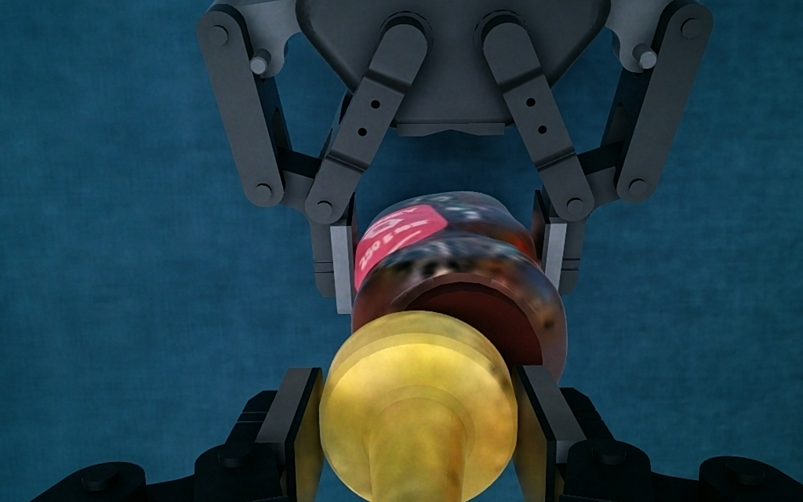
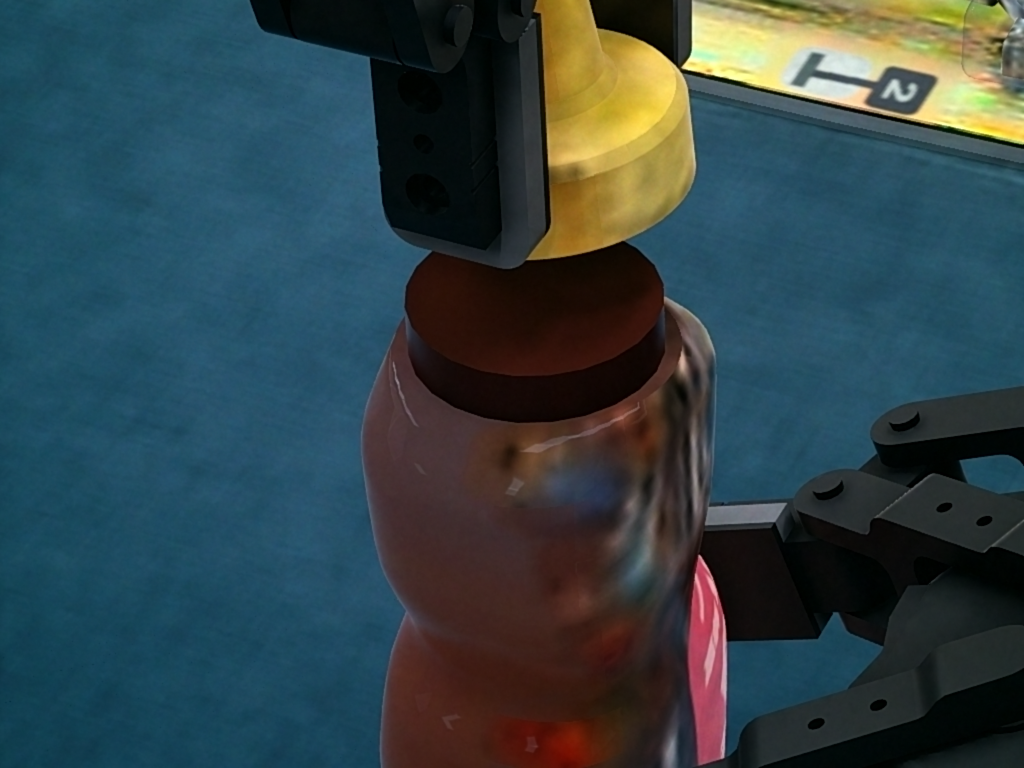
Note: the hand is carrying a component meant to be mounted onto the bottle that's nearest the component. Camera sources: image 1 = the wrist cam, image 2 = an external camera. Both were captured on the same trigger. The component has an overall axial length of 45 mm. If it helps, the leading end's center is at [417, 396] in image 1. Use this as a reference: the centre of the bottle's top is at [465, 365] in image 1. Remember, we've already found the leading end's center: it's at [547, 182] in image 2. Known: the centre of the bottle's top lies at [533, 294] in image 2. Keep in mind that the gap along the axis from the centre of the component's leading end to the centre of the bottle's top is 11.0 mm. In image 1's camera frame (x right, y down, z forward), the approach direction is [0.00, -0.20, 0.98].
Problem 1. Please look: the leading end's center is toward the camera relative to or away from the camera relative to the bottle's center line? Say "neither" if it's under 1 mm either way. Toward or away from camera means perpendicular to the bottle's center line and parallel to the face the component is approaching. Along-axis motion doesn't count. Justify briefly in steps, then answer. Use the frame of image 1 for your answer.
Image 1: leading end at [417, 396], bottle at [465, 365]
Image 2: leading end at [547, 182], bottle at [533, 294]
Let g be the gap along the axis, d the offset away from image 1's camera, and s the offset to the right in image 1
s ≈ -11.9 mm
In image 1 it looks 4.2 mm out along the axis: 0.36 g + 0.93 d + 0.09 s = 4.2
In image 2 it looks 15.8 mm out along the axis: 0.8 g + 0.2 d - 0.57 s = 15.8
Solving: g = 10.9 mm, d = 1.4 mm
So: away

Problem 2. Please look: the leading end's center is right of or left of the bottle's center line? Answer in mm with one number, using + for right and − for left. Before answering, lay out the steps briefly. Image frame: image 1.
Leading end at [417, 396], bottle at [465, 365]
Gap along the axis ≈ 11.0 mm
Pushed straight on, it lands at [416, 378]
Its miss has a component of 50.0 px left
Scale that way ≈ 4.2 px/mm
Offset = 50.0 / 4.2 = 11.9 mm
So: -11.9

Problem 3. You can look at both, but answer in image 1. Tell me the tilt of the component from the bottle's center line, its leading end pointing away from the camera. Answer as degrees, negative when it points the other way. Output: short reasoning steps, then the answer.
If it were straight, the component would be seen about 23° from end-on
It's seen about 27° from end-on
Its tail end leans 27 - 23 = 4° away from the camera, so its leading end points toward the camera
So: -4

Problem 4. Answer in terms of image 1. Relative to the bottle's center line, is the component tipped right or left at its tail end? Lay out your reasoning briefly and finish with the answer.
Leading end at [417, 396]
30 mm back along its center line: [418, 472]
If it were straight, that would be at [421, 462]
The difference has a component of 4.8 px left
At about 5.47 px/mm, that's 4.8 / 5.47 = 0.9 mm
Its tail end leans asin(0.9 / 30) = 2° that way, so its leading end points right
So: left

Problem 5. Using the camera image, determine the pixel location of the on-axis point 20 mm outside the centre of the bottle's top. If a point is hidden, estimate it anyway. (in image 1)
[473, 399]

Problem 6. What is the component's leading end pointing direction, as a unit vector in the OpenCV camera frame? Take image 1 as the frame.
[0.02, -0.26, 0.96]

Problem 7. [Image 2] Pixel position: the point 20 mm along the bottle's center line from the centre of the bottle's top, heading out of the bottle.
[528, 178]

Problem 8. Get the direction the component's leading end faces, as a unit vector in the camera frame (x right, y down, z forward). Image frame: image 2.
[0.09, 0.81, 0.59]

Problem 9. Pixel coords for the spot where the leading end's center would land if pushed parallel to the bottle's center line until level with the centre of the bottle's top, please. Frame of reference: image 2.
[550, 244]

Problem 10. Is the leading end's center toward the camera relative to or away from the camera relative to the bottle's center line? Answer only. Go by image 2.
away

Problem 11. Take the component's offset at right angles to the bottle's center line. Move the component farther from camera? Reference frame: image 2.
No
